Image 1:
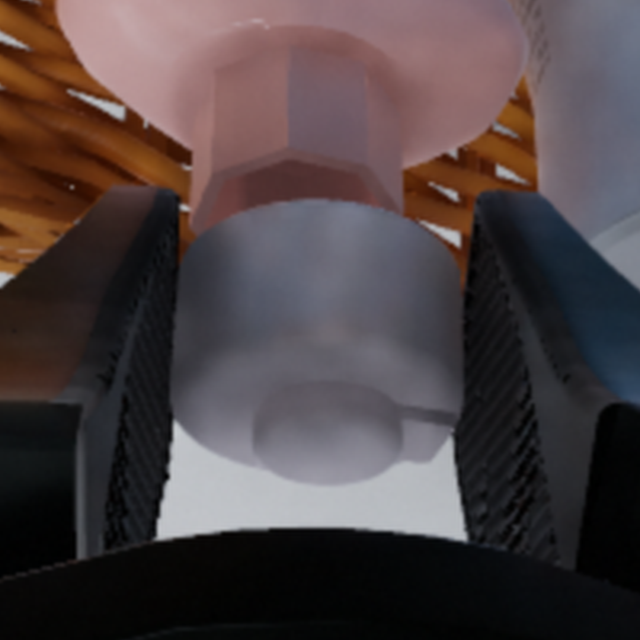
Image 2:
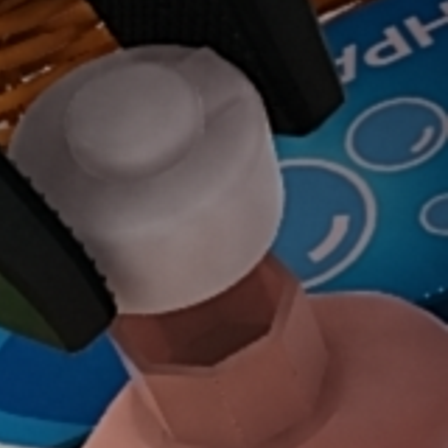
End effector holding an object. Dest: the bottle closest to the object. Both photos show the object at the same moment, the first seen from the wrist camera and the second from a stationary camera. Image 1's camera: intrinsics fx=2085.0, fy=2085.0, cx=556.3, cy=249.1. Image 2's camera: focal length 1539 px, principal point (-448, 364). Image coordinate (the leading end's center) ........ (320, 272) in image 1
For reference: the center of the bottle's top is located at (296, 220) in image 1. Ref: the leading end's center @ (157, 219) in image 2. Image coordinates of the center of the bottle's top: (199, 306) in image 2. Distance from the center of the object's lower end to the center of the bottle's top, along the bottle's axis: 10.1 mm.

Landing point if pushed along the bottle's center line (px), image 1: (320, 189)
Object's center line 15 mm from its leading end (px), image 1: (317, 419)
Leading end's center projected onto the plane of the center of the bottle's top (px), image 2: (183, 277)
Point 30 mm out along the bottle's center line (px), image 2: (114, 118)
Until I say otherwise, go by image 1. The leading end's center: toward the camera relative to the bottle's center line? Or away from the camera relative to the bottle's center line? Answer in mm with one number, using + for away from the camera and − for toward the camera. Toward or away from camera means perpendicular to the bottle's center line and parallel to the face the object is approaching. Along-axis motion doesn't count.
-4.3
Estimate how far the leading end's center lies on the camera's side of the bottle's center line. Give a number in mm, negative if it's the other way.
4.3
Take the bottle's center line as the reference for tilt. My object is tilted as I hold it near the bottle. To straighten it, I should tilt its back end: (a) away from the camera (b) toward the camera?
b
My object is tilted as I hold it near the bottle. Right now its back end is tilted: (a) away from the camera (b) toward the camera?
a
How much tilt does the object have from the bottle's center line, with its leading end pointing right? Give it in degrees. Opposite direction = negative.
1
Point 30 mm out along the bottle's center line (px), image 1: (294, 483)
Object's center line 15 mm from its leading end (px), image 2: (127, 134)
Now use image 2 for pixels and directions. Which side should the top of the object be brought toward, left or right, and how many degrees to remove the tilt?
Left, 3°
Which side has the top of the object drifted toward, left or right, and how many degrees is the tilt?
Right, 3°
